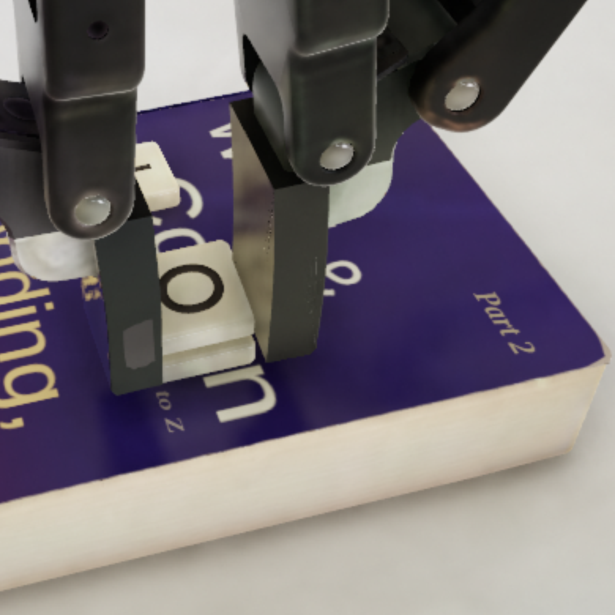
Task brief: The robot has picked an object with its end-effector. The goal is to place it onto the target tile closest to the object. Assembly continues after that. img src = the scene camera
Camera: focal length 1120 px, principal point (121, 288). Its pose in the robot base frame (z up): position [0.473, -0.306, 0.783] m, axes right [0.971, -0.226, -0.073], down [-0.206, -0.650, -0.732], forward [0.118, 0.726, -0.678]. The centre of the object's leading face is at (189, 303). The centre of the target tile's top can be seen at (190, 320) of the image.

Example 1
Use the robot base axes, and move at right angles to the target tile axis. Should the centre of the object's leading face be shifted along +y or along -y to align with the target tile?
+y
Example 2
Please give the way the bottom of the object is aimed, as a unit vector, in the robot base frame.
[0.01, 0.17, -0.99]
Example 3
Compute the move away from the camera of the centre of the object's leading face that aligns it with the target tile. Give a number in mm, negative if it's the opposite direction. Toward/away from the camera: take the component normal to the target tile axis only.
+2
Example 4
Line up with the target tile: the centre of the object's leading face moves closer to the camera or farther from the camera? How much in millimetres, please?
2 mm farther
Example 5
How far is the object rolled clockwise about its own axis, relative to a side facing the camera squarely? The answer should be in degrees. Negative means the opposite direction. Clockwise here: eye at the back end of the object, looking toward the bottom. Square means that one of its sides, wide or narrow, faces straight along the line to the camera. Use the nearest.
-16
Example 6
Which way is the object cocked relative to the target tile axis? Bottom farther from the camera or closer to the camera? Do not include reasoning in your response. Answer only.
farther
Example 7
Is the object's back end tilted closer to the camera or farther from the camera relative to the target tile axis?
closer
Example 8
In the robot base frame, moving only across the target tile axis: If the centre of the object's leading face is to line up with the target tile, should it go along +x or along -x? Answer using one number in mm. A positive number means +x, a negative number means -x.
0
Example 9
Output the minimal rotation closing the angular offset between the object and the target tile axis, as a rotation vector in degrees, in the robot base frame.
[-10, 1, 0]
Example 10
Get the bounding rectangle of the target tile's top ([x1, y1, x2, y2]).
[126, 275, 258, 369]
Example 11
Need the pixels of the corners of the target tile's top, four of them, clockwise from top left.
(126, 296), (226, 275), (258, 345), (152, 369)
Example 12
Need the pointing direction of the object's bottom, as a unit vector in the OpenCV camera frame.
[0.05, 0.61, 0.79]
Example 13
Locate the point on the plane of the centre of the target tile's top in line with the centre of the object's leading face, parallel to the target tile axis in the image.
(190, 328)
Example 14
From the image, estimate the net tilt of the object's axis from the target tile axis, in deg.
10
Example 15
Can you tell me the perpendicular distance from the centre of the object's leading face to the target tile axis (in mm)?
2
